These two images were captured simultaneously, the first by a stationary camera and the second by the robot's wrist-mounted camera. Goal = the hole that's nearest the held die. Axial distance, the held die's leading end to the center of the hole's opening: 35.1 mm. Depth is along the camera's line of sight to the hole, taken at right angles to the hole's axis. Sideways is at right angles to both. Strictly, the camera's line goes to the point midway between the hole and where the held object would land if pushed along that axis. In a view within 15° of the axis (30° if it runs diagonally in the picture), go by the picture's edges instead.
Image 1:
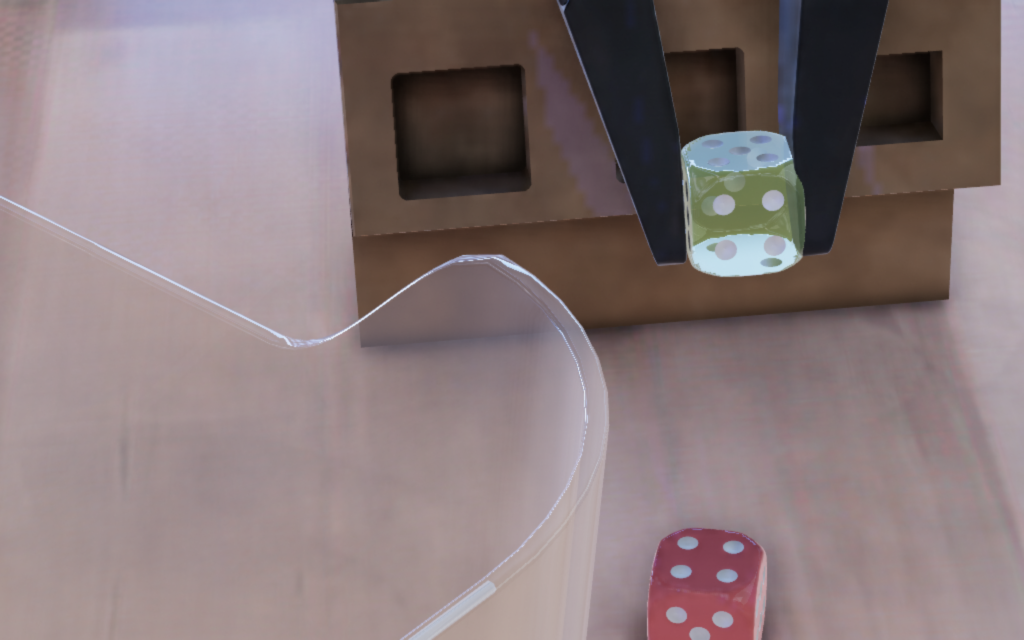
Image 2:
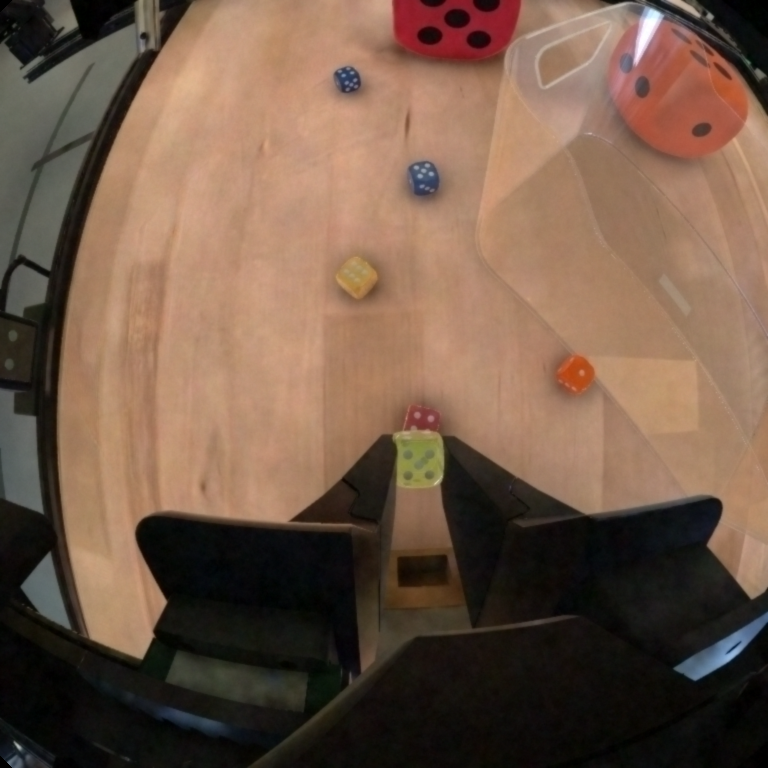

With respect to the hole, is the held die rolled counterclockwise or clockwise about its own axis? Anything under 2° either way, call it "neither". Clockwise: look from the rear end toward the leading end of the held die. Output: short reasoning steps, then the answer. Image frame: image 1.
Across its leading end, its midline runs from (679, 186) to (790, 176)
Matched to the hole, that would run from (679, 185) to (790, 177)
So it's rolled about 1° counterclockwise
So: neither

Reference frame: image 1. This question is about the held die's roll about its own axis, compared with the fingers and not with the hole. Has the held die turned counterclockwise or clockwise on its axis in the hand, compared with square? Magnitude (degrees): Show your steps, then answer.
Across its leading end, its midline runs from (679, 186) to (790, 176)
Square in the fingers, that would run from (679, 187) to (790, 176)
So it's rolled about 1° clockwise
So: clockwise, 1°

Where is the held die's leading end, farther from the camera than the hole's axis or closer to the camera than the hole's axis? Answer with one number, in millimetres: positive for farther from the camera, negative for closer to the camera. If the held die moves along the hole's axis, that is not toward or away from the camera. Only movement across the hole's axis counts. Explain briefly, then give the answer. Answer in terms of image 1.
Image 1: leading end at (734, 181), hole at (679, 115)
Image 2: leading end at (416, 480), hole at (423, 570)
Let g be the gap along the axis, d the offset away from image 1's camera, and s the offset to the right in image 1
s ≈ 3.1 mm
In image 1 it looks 10.2 mm out along the axis: 0.33 g + 0.94 d - 0.01 s = 10.2
In image 2 it looks 26.5 mm out along the axis: 0.8 g + 0.55 d - 0.25 s = 26.5
Solving: g = 35.1 mm, d = -1.4 mm
So: -1.4

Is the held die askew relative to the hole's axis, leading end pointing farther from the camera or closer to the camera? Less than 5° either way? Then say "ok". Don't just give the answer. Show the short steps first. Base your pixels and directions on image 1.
Leading end at (734, 181)
10 mm back along its center line: (745, 212)
If it were straight, that would be at (746, 208)
The difference has a component of 3.8 px farther from the camera
At about 7.67 px/mm, that's 3.8 / 7.67 = 0.5 mm
Its rear end leans asin(0.5 / 10) = 3° that way, so its leading end points closer to the camera
So: ok
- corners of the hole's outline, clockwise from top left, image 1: (610, 57), (743, 46), (747, 173), (616, 183)
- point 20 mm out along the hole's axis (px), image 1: (699, 162)
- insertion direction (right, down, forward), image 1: [-0.08, -0.36, 0.93]
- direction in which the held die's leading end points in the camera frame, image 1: [-0.06, -0.42, 0.91]
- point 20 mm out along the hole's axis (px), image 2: (424, 520)
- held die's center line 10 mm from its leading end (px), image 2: (416, 447)
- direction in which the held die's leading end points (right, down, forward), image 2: [0.02, 1.00, 0.08]
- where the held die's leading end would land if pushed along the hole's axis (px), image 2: (417, 574)
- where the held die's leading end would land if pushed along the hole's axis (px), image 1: (697, 97)
